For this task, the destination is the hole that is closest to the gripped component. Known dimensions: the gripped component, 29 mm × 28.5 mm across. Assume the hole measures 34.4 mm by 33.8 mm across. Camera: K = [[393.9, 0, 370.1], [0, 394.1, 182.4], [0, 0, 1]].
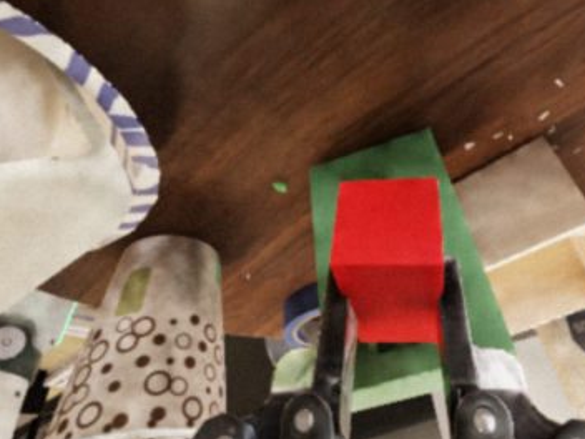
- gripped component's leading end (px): (399, 305)
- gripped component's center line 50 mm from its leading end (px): (389, 235)
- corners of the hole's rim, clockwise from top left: (358, 278), (432, 256), (455, 333), (369, 356)
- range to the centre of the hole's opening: 17.0 cm
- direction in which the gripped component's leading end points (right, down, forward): [0.11, 0.64, 0.76]
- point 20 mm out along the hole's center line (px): (390, 283)
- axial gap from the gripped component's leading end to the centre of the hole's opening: 9 mm
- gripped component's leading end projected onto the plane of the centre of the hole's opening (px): (404, 313)
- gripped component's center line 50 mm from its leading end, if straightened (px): (357, 242)
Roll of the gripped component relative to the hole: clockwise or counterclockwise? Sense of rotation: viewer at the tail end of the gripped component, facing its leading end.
clockwise
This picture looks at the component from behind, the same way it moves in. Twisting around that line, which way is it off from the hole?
Clockwise.
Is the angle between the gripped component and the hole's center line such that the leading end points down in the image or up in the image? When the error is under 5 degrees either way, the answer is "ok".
ok
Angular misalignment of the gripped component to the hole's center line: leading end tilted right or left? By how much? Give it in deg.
left, 11 degrees
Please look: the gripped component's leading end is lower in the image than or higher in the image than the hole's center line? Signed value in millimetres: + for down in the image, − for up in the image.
4
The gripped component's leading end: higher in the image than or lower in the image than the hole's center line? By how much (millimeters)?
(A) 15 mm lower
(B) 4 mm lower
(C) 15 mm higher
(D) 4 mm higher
B
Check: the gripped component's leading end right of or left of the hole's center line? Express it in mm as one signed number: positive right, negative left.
1
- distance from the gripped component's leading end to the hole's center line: 4 mm
